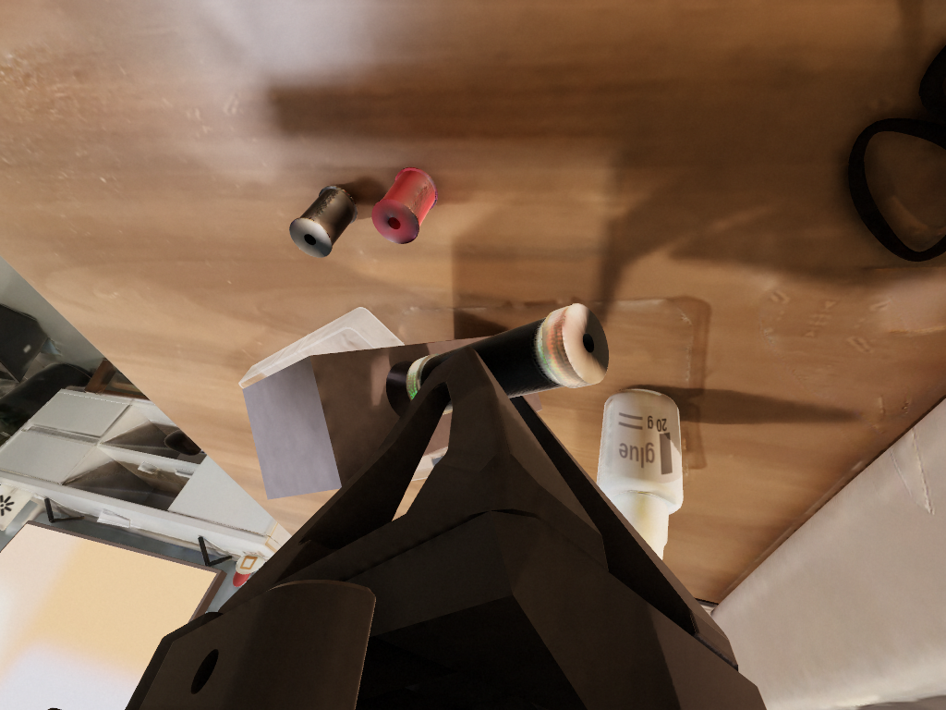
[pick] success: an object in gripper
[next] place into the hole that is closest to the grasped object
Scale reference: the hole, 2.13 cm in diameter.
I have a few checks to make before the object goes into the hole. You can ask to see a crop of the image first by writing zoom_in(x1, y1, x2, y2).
zoom_in(330, 190, 640, 500)
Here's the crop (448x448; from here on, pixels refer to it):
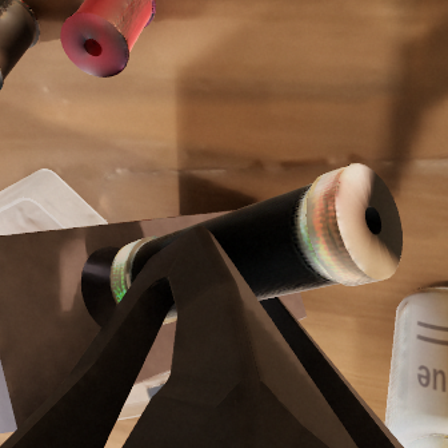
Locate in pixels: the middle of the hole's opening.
(117, 290)
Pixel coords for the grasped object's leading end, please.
(143, 284)
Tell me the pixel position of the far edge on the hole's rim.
(147, 280)
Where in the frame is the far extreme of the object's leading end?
(173, 274)
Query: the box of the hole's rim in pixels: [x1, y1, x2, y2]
[81, 246, 149, 335]
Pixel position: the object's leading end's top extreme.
(130, 242)
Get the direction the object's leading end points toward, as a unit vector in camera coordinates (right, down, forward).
[-0.70, 0.22, 0.68]
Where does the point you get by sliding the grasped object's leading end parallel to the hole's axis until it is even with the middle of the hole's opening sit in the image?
(127, 289)
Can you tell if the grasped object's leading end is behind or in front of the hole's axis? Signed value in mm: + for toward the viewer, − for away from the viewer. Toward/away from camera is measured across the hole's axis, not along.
-3
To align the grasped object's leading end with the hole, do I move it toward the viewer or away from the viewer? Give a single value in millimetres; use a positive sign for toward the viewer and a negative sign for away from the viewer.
3
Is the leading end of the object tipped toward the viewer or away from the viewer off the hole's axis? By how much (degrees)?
5° away
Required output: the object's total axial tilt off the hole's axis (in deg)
6
